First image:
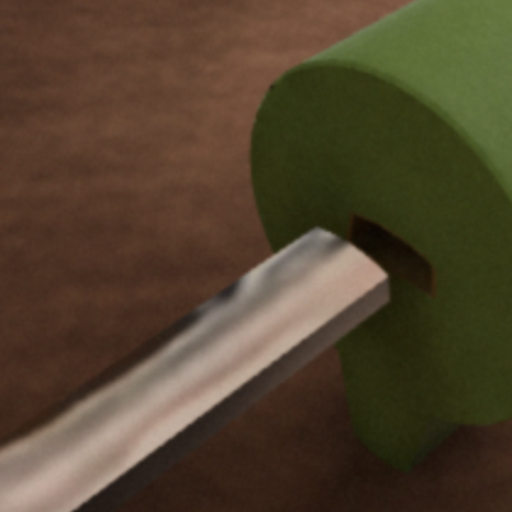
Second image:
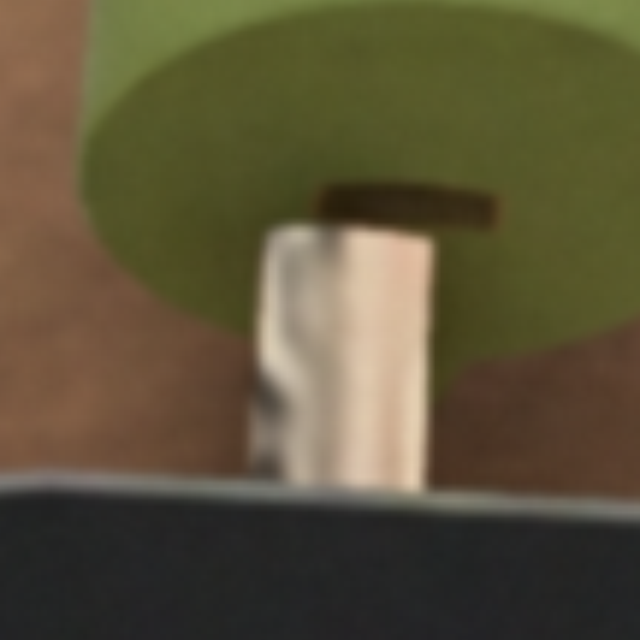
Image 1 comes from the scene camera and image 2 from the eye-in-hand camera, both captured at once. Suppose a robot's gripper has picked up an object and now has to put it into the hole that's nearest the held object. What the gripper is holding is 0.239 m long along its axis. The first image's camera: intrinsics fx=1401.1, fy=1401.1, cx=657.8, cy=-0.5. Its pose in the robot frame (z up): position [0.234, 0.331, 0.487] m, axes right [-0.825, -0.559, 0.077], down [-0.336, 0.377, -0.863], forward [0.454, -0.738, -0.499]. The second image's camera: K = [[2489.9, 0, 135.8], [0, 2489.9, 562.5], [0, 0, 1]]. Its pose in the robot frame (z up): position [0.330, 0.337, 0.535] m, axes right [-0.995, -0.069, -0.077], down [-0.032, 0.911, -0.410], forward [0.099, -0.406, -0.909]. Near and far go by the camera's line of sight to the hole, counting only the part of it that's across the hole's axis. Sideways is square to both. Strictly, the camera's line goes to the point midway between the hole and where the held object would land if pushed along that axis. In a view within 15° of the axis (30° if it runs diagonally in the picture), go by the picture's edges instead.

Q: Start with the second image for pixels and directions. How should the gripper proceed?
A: Shift the object 4 mm right and 2 mm to the near side. Then push it straight in.
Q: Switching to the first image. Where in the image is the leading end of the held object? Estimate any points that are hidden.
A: (351, 259)
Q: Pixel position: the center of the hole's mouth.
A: (391, 250)
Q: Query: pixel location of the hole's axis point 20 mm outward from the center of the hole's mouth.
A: (266, 342)
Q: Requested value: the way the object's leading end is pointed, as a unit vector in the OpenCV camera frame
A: [0.57, -0.38, 0.73]
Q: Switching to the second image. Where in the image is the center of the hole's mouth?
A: (408, 203)
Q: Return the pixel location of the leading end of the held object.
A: (348, 245)
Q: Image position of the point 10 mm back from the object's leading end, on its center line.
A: (342, 361)
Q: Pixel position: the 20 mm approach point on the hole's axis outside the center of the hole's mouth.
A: (402, 439)
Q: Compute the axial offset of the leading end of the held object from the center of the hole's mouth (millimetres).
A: 2
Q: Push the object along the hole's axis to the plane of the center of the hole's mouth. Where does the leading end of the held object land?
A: (349, 219)
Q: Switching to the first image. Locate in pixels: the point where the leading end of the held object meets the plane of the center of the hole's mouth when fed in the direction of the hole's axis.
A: (365, 250)
